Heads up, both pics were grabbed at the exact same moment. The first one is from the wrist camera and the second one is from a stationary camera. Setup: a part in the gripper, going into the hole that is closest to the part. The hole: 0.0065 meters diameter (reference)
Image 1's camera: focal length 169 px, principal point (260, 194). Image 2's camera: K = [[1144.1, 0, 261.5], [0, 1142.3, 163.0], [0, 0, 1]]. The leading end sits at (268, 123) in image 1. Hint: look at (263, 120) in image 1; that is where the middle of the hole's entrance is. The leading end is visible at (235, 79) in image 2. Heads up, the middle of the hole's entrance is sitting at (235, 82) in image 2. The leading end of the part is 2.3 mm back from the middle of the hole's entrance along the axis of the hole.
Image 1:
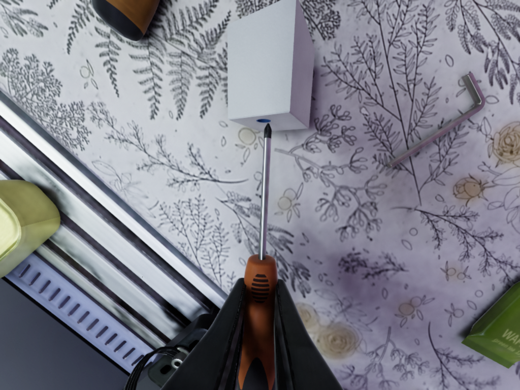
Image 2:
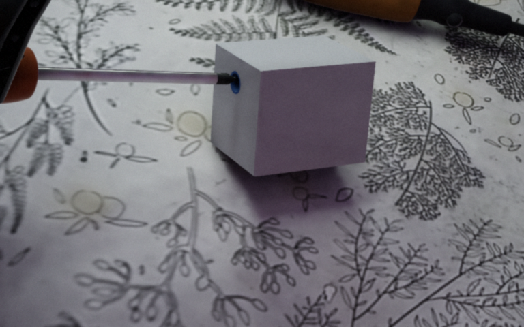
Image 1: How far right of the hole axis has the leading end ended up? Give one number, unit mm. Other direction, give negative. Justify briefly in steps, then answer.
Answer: Leading end at (268, 123), hole at (263, 120)
Gap along the axis ≈ 2.3 mm
Pushed straight in, it lands at (268, 118)
Its miss has a component of 4.8 px right
Scale that way ≈ 1.89 px/mm
Offset = 4.8 / 1.89 = 2.5 mm
Answer: 2.5

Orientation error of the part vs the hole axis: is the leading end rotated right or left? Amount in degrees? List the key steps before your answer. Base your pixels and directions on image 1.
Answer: Leading end at (268, 123)
50 mm back along its center line: (263, 218)
If it were straight, that would be at (264, 216)
The difference has a component of 1.4 px left
At about 1.8 px/mm, that's 1.4 / 1.8 = 0.8 mm
Its tail end leans asin(0.8 / 50) = 1° that way, so its leading end points right
Answer: 1° right

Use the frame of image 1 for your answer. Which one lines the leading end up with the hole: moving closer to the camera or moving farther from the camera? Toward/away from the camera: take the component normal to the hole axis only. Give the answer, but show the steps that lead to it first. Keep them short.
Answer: Image 1: leading end at (268, 123), hole at (263, 120)
Image 2: leading end at (235, 79), hole at (235, 82)
Let g be the gap along the axis, d the offset away from image 1's camera, and s the offset to the right in image 1
s ≈ 2.5 mm
In image 1 it looks 1.2 mm out along the axis: 0.97 g + 0.23 d = 1.2
In image 2 it looks -1.1 mm across the axis (down is positive): 0.69 d + 0.72 s = -1.1
Solving: g = 2.2 mm, d = -4.2 mm
Answer: farther

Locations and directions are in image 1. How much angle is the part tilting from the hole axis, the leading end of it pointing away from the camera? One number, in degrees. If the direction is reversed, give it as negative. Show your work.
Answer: Leading end at (268, 123)
50 mm back along its center line: (263, 218)
If it were straight, that would be at (264, 216)
The difference has a component of 3.5 px closer to the camera
At about 0.56 px/mm, that's 3.5 / 0.56 = 6.2 mm
Its tail end leans asin(6.2 / 50) = 7° that way, so its leading end points farther from the camera
Answer: 7
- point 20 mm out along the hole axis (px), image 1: (262, 158)
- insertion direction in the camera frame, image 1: [0.03, -0.98, -0.18]
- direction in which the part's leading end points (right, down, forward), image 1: [0.05, -1.00, -0.06]
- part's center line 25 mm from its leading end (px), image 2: (168, 77)
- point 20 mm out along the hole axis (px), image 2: (181, 87)
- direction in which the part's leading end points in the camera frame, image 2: [0.85, -0.01, 0.53]
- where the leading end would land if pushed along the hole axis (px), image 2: (241, 78)
